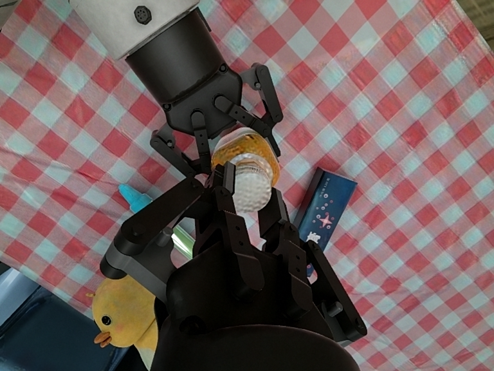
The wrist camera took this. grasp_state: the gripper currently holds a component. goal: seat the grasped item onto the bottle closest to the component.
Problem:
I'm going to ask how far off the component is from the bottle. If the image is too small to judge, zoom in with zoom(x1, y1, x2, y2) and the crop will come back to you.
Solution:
zoom(180, 130, 280, 230)
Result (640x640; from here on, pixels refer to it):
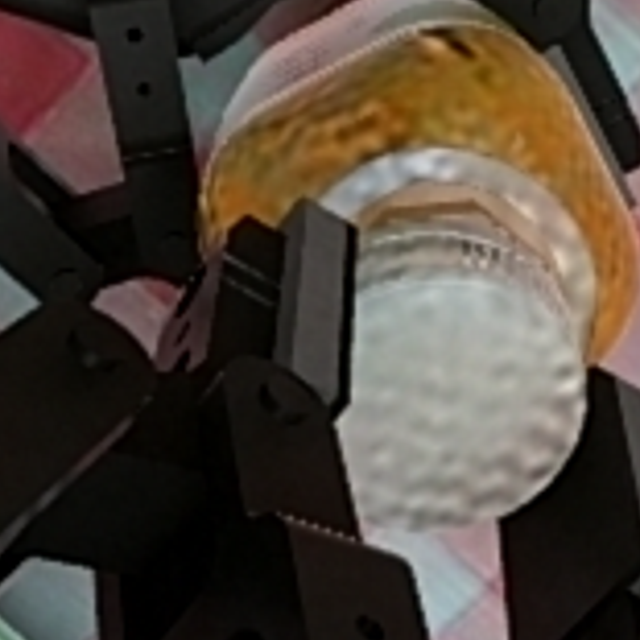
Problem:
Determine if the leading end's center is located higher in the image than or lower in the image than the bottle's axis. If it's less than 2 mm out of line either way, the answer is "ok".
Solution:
ok
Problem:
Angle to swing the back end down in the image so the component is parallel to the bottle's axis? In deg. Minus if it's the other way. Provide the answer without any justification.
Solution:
-15
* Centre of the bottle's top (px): [444, 328]
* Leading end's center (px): [423, 352]
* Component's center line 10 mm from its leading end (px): [430, 395]
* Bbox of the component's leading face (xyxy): [273, 216, 571, 477]
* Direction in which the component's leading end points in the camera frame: [-0.08, -0.50, 0.87]
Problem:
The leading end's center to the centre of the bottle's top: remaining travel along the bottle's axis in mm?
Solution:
Hard to tell when looking along the axis: probably 3 to 25 mm. A look from the side would help.
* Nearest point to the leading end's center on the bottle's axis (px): [450, 349]
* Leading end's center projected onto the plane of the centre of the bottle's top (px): [419, 330]
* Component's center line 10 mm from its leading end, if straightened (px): [428, 375]
